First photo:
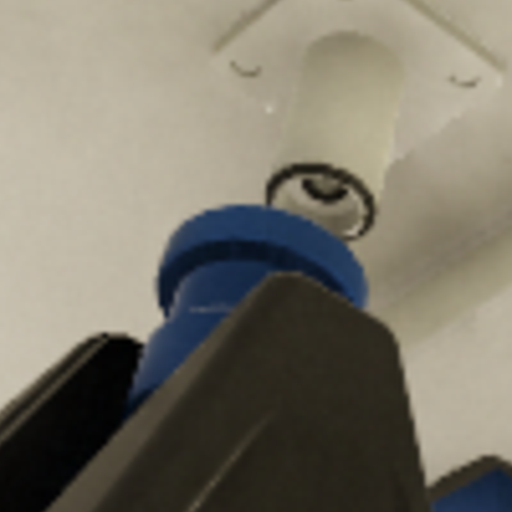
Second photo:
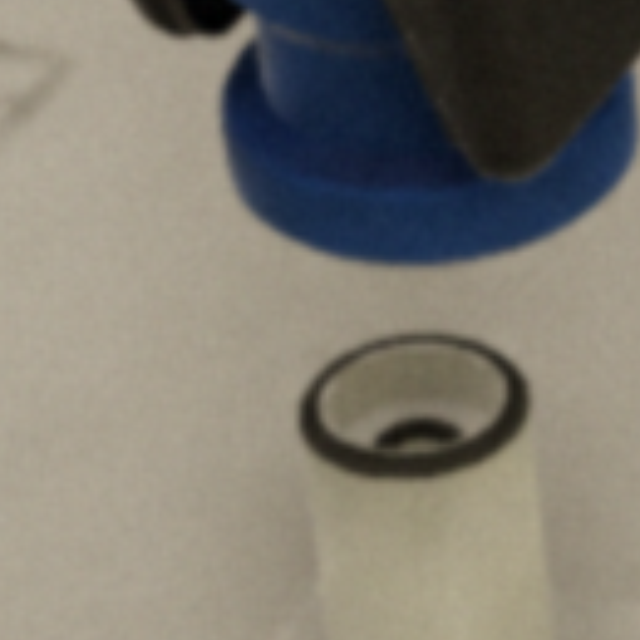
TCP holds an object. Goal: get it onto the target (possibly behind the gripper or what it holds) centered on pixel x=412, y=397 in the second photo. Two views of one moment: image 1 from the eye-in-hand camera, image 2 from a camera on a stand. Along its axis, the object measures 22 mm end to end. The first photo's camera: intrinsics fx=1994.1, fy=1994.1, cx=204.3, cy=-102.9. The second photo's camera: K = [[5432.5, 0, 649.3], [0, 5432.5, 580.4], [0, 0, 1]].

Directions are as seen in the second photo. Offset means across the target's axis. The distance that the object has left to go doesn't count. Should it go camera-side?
Yes.
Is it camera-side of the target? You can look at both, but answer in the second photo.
No.
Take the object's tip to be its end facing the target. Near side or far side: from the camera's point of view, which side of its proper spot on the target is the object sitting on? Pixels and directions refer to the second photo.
Far side
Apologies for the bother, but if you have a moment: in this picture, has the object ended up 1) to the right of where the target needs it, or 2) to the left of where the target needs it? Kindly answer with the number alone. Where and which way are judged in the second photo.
1
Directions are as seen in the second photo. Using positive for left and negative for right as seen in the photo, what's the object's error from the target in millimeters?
-1.8 mm
